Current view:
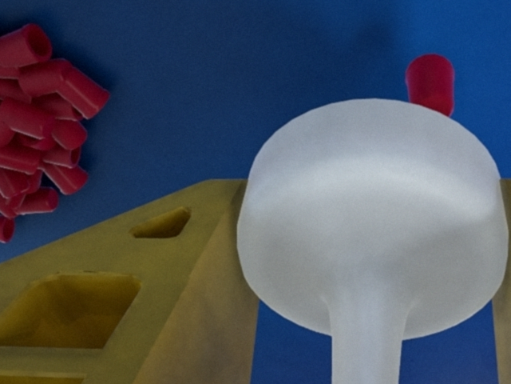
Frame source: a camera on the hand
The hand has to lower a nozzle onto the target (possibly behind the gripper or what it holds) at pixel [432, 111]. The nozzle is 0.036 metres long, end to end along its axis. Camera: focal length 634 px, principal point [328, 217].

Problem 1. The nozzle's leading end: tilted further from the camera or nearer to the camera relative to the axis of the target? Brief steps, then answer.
If it were straight, the nozzle would be seen about 46° from end-on
It's seen about 44° from end-on
Its tail end leans 46 - 44 = 2° nearer to the camera, so its leading end points further from the camera
So: further

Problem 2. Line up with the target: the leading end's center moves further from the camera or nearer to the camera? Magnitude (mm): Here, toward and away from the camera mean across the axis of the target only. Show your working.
Leading end at [372, 201], target at [432, 111]
Gap along the axis ≈ 27.6 mm
Pushed straight on, it lands at [375, 75]
Its miss has a component of 39.3 px nearer to the camera
Scale that way ≈ 5.07 px/mm
Offset = 39.3 / 5.07 = 7.8 mm
So: 7.8 mm further

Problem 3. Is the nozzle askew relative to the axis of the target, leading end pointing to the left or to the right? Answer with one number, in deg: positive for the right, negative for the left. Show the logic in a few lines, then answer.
Leading end at [372, 201]
20 mm back along its center line: [367, 333]
If it were straight, that would be at [370, 336]
The difference has a component of 2.5 px to the left
At about 9.35 px/mm, that's 2.5 / 9.35 = 0.3 mm
Its tail end leans asin(0.3 / 20) = 1° that way, so its leading end points to the right
So: 1
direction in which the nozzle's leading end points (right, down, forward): [0.08, -0.71, 0.70]
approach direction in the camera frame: [0.06, -0.74, 0.67]
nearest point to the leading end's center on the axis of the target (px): [442, 239]
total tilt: 2°
